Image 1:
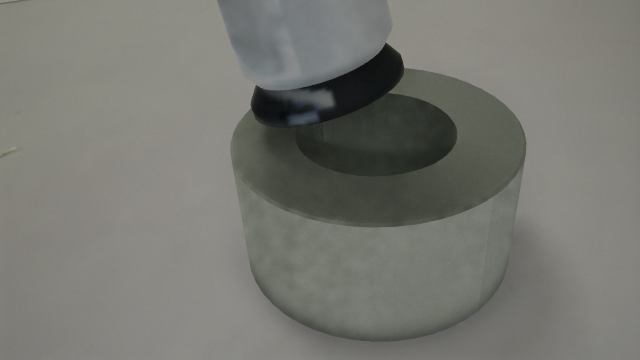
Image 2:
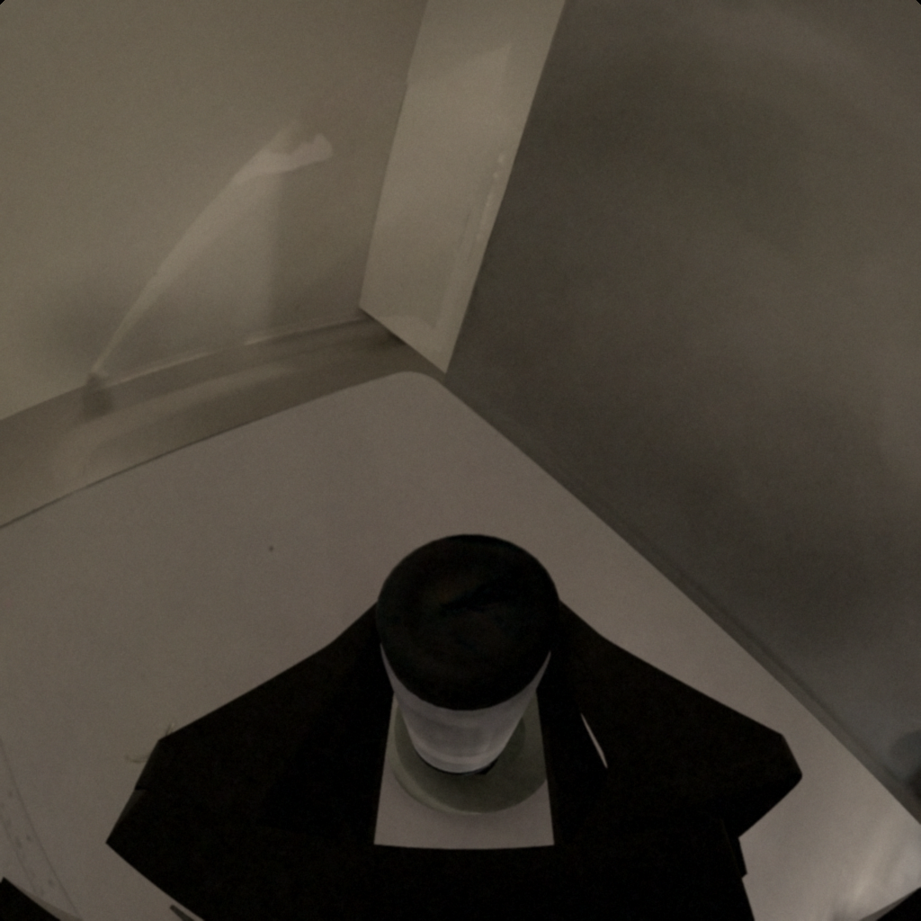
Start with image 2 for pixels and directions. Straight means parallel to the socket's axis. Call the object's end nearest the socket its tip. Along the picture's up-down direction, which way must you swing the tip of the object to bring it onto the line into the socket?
Downward

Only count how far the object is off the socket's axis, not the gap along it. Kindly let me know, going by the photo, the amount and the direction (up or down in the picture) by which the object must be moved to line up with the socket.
Up, 2.5 mm

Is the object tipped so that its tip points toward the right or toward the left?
Its tip points toward the right.

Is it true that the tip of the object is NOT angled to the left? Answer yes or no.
yes

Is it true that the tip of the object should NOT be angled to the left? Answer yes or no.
no

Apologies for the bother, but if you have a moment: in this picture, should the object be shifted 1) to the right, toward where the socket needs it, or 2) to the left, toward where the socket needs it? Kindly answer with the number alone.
1

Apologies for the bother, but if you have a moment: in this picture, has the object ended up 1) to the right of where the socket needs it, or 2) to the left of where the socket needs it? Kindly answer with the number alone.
2

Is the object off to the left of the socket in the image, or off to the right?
It's off to the left.
